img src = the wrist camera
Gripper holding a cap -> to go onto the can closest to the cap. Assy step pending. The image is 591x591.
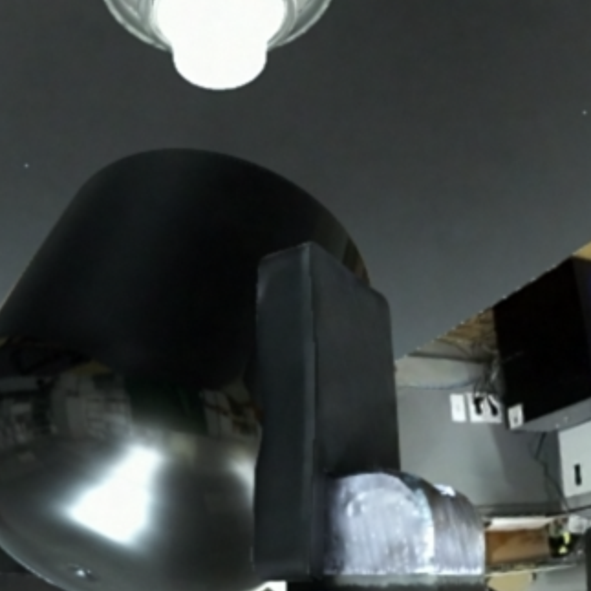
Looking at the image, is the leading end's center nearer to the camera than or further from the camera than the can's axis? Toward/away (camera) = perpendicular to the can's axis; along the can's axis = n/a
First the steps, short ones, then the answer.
Leading end at (210, 286), can at (219, 62)
Gap along the axis ≈ 45.2 mm
Pushed straight on, it lands at (210, 73)
Its miss has a component of 10.5 px further from the camera
Scale that way ≈ 3.37 px/mm
Offset = 10.5 / 3.37 = 3.1 mm
Final answer: Further

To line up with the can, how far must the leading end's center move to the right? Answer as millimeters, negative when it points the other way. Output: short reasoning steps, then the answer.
Leading end at (210, 286), can at (219, 62)
Gap along the axis ≈ 45.2 mm
Pushed straight on, it lands at (210, 73)
Its miss has a component of 9.6 px to the left
Scale that way ≈ 5.19 px/mm
Offset = 9.6 / 5.19 = 1.8 mm
Final answer: 1.8

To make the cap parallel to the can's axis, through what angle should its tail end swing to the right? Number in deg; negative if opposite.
16

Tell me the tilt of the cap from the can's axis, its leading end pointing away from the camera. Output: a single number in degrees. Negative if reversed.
22

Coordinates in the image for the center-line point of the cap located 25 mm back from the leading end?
(158, 404)

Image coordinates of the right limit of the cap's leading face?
(370, 319)

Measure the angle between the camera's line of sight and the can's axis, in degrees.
48

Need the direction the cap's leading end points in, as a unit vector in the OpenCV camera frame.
[0.35, -0.66, 0.66]

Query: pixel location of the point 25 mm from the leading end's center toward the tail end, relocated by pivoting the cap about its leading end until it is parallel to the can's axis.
(208, 437)

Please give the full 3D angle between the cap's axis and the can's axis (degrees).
27
